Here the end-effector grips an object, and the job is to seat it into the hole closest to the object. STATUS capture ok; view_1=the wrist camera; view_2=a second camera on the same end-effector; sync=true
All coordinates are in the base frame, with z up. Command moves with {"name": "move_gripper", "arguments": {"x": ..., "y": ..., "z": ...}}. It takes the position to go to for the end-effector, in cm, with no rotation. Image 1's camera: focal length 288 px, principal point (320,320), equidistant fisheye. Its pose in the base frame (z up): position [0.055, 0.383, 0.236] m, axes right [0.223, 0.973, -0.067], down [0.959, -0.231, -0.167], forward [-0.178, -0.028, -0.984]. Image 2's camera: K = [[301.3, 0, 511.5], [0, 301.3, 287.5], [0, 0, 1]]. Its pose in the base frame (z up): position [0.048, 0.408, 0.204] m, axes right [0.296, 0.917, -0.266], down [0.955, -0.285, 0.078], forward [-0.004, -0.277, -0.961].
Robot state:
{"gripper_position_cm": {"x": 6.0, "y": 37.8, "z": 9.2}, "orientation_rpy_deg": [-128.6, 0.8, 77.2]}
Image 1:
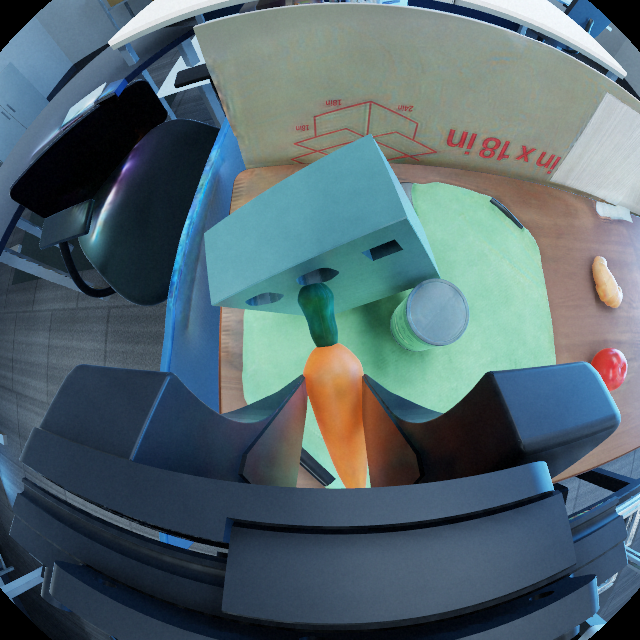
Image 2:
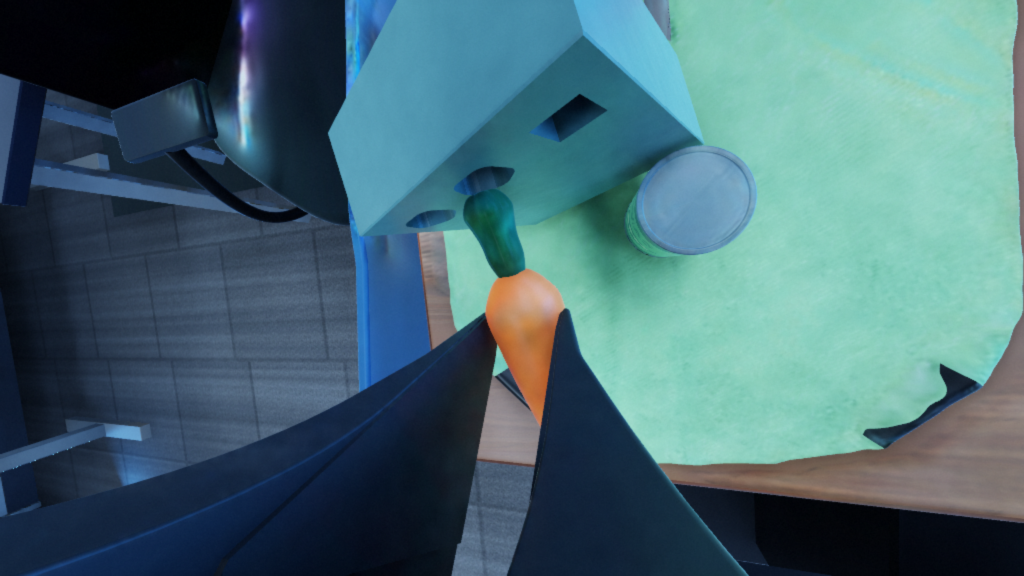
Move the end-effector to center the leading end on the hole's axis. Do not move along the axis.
{"name": "move_gripper", "arguments": {"x": 6.0, "y": 38.2, "z": 9.5}}
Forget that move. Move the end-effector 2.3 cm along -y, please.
{"name": "move_gripper", "arguments": {"x": 6.0, "y": 35.5, "z": 9.2}}
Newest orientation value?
[-128.6, 0.8, 77.2]
